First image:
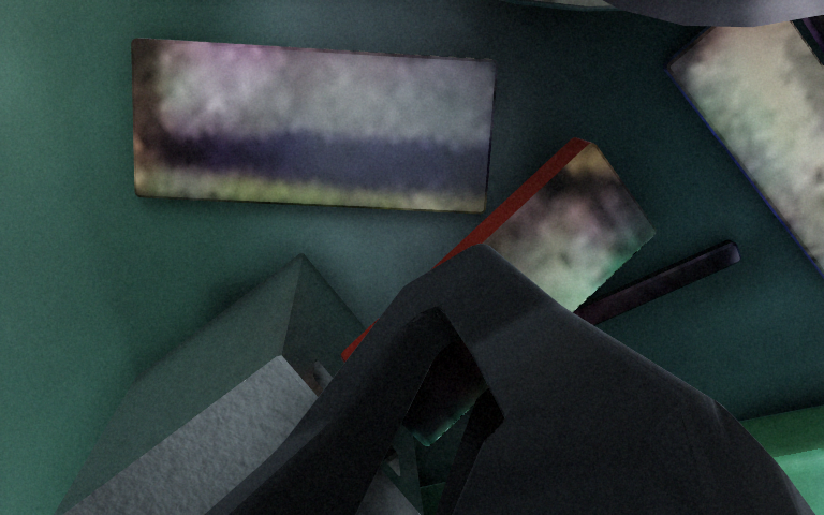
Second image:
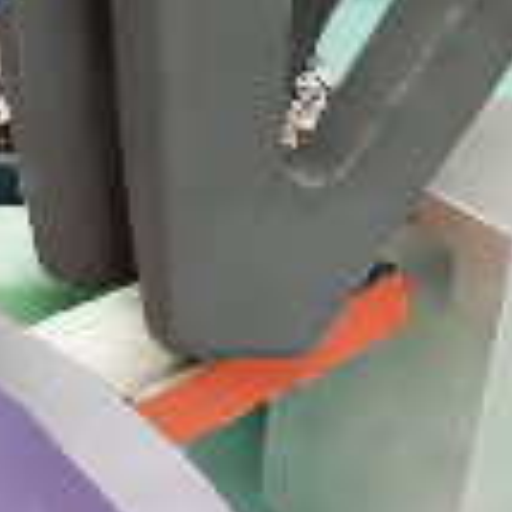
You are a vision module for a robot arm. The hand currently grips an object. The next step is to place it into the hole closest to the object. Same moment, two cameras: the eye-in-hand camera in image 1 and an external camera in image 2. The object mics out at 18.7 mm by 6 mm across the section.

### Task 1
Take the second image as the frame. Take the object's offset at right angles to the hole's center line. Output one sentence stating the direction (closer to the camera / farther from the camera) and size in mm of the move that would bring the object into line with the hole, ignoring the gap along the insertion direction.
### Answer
Move it 3 mm closer to the camera.
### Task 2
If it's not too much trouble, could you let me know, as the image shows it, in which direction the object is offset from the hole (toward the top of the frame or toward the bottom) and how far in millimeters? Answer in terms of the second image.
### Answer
Toward the bottom of the frame, 2 mm
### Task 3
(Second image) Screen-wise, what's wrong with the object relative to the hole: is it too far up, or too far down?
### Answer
It's too far down on the screen.
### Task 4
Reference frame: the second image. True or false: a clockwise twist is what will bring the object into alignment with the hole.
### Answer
True
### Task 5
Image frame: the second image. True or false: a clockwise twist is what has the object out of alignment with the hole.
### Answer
False
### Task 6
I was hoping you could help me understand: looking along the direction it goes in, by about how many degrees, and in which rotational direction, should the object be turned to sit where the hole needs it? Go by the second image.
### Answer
9.7° clockwise
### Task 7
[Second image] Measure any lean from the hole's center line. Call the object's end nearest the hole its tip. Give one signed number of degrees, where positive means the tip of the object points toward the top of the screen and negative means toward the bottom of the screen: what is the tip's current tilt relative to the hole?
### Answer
10.6
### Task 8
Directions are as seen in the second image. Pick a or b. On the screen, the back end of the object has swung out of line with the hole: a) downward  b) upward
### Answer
a
